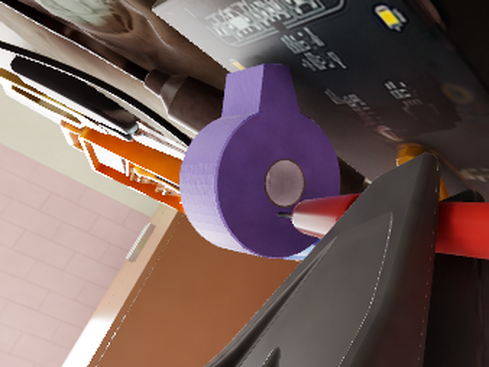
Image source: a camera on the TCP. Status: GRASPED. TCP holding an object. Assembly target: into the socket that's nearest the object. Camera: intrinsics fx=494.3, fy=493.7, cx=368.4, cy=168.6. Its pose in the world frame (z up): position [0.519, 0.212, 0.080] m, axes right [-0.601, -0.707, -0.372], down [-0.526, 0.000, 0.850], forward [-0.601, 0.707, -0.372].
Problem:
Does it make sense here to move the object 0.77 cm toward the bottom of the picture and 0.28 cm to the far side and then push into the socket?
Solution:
Not yet. That move goes the wrong way. Tilt the object's back end 8° to the far side, pivoting on its leading end. Shift the object 0.77 cm toward the top of the picture and 0.28 cm to the far side. Then guide it straight in.

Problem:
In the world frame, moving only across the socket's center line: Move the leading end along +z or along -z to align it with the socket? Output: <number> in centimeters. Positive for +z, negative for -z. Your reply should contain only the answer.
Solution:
-0.82

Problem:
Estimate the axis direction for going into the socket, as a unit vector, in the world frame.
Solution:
[0.00, 1.00, 0.00]

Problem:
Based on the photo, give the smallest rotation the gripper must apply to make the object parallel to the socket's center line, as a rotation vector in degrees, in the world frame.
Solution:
[2, 0, -8]

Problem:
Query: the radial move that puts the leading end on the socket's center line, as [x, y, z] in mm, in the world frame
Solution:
[0.9, 0.0, -8.2]
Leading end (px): [277, 214]
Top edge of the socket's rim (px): [287, 160]
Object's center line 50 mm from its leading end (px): [417, 225]
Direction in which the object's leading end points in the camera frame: [-0.60, 0.04, 0.80]
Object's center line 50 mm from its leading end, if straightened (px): [447, 233]
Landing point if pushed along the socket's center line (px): [273, 213]
